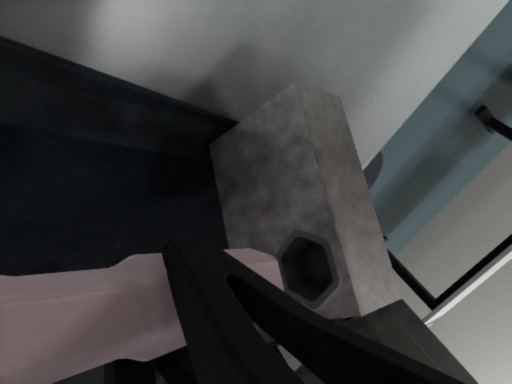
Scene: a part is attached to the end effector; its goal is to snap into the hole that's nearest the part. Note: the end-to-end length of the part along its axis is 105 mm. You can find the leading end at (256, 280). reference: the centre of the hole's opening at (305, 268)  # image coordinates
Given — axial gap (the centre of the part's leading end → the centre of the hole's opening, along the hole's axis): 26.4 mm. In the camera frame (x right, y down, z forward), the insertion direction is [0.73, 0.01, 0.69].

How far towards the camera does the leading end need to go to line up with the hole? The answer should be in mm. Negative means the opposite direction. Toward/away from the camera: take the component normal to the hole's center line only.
0.5
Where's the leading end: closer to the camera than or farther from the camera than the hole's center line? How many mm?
0.5 mm farther
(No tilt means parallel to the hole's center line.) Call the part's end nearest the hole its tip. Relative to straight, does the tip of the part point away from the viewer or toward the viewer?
away
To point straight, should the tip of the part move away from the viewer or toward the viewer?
toward
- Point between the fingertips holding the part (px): (155, 275)
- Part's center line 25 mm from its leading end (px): (215, 289)
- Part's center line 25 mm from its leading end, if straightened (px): (196, 293)
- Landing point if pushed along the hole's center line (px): (304, 269)
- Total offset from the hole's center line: 0.7 mm
